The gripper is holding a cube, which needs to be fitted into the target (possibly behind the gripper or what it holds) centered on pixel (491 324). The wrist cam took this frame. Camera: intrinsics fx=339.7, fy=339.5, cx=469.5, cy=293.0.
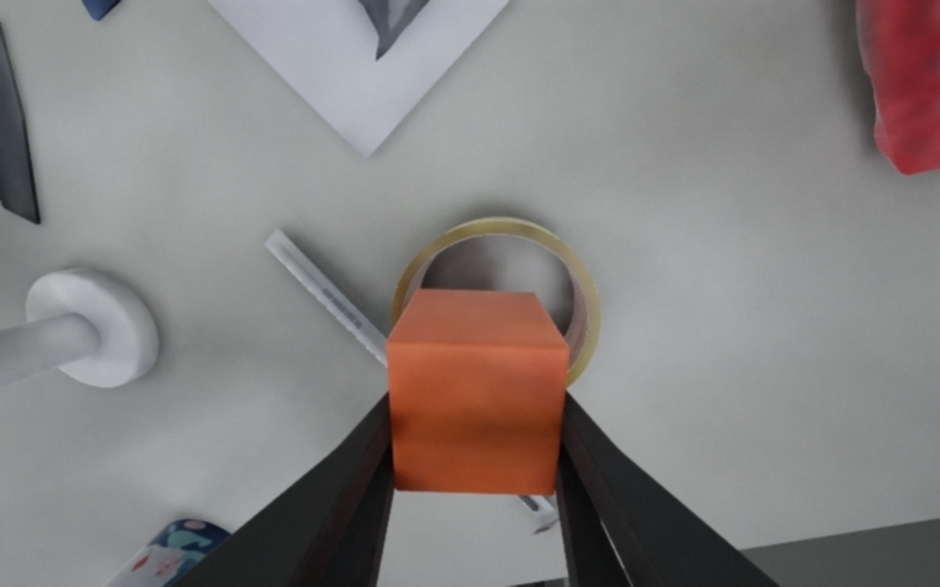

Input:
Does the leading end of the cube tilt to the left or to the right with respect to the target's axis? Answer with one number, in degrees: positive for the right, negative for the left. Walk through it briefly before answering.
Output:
Leading end at (474, 347)
30 mm back along its center line: (473, 387)
If it were straight, that would be at (464, 387)
The difference has a component of 9.2 px to the right
At about 3.02 px/mm, that's 9.2 / 3.02 = 3.0 mm
Its rear end leans asin(3.0 / 30) = 6° that way, so its leading end points to the left
So: -6
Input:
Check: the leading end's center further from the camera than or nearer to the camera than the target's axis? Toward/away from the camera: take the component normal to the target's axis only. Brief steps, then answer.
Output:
Leading end at (474, 347), target at (491, 324)
Gap along the axis ≈ 3.7 mm
Pushed straight in, it lands at (475, 343)
Its miss has a component of 22.1 px further from the camera
Scale that way ≈ 2.18 px/mm
Offset = 22.1 / 2.18 = 10.1 mm
So: Further
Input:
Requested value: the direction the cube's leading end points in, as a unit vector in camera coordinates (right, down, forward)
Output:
[0.02, -0.29, 0.96]
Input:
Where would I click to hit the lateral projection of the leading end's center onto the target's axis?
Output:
(490, 327)
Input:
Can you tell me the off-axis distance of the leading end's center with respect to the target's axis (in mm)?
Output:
11.2
